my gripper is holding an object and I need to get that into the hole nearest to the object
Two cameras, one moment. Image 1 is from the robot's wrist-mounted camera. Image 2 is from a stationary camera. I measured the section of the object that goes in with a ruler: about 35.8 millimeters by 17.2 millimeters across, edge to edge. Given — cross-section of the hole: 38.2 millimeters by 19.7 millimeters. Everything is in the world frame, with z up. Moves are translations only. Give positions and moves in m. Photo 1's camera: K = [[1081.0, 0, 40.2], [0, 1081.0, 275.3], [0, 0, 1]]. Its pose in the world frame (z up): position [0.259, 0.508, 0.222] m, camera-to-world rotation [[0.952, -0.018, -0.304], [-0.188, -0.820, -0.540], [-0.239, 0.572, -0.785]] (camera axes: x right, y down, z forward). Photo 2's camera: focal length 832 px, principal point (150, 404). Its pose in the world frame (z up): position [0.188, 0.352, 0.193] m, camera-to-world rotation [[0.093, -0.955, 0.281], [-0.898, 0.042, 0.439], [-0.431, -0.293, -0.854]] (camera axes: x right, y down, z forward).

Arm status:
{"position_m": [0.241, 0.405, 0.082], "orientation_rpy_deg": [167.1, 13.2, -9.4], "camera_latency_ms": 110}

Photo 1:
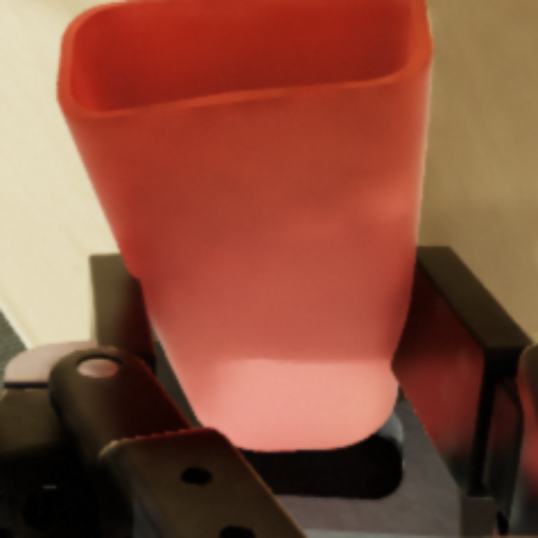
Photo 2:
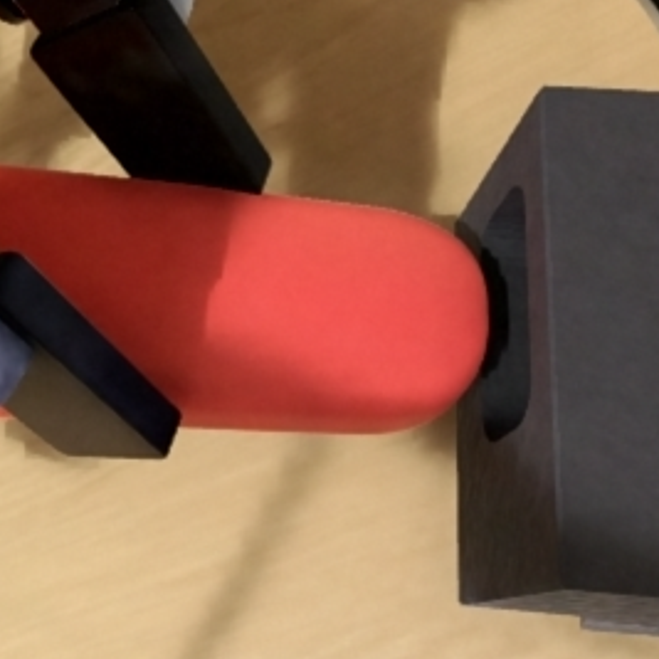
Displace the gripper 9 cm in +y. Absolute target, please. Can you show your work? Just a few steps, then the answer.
Now at [0.241, 0.405, 0.082]
Move by [0.000, 0.090, 0.000]
x: 0.241 + 0.000 = 0.241
y: 0.405 + 0.090 = 0.495
z: 0.082 + 0.000 = 0.082
Final answer: [0.241, 0.495, 0.082]
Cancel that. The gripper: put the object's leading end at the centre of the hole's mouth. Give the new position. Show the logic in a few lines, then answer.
Now at [0.241, 0.405, 0.082]
Move by [0.000, -0.004, 0.004]
x: 0.241 + 0.000 = 0.241
y: 0.405 - 0.004 = 0.401
z: 0.082 + 0.004 = 0.086
Final answer: [0.241, 0.401, 0.086]
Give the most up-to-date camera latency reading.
110 ms
